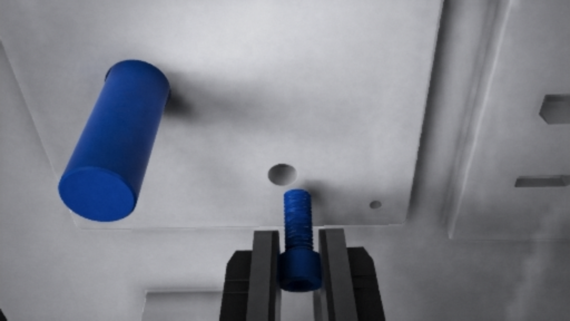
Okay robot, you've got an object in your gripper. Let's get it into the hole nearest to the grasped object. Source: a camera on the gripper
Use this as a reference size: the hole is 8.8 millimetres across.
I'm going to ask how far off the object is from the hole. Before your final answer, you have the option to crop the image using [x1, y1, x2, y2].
[190, 131, 380, 321]
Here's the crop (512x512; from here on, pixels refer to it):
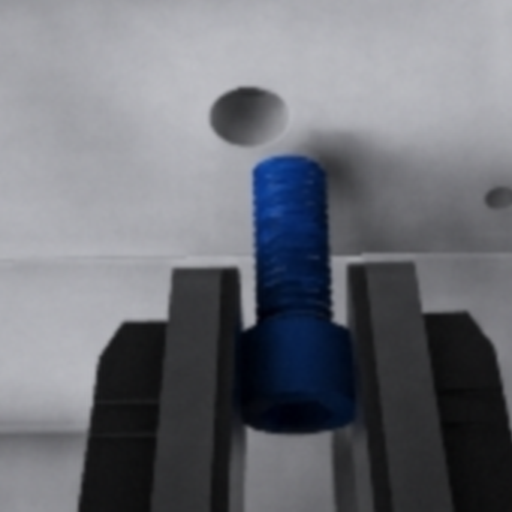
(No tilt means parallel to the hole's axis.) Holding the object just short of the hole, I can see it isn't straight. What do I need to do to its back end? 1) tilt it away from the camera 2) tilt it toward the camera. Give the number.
2
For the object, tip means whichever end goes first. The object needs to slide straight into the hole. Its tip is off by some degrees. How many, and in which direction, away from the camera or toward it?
16 degrees, toward the camera.
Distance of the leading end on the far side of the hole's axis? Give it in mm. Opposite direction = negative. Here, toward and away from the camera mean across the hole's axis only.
4.2
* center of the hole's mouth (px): (250, 118)
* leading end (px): (289, 172)
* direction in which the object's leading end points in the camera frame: [-0.02, -0.84, 0.55]
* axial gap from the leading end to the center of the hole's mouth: 4.4 mm
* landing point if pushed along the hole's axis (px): (288, 145)
